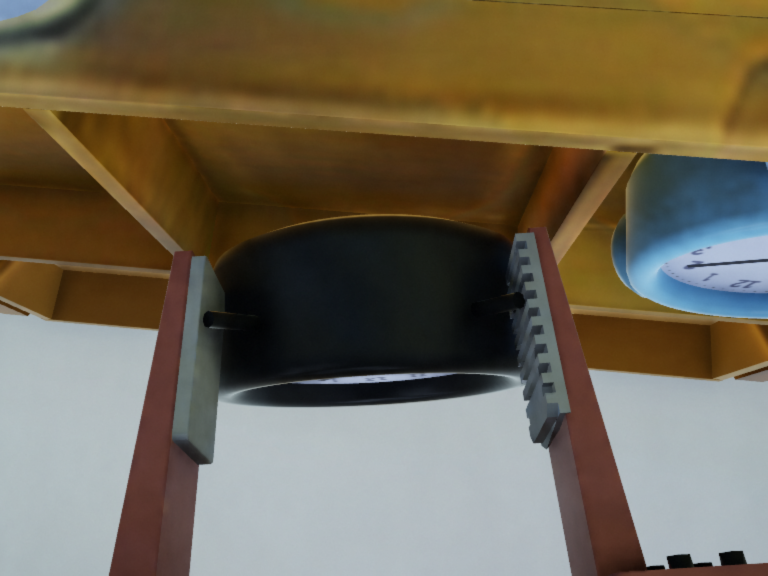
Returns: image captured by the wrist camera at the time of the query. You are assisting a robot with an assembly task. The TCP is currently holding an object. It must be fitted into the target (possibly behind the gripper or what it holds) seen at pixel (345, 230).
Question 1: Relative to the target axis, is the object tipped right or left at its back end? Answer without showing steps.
Right

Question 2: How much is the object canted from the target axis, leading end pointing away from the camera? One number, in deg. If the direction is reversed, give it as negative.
-1

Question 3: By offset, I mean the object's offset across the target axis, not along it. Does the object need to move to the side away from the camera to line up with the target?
Yes

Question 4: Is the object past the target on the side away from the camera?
No
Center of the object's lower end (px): [367, 260]
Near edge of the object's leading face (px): [377, 209]
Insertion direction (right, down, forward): [0.10, -0.96, 0.28]
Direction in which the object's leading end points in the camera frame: [-0.06, -0.97, 0.25]
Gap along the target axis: 11.9 mm
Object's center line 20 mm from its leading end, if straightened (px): [359, 328]
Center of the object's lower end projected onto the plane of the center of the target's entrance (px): [371, 221]
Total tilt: 9°
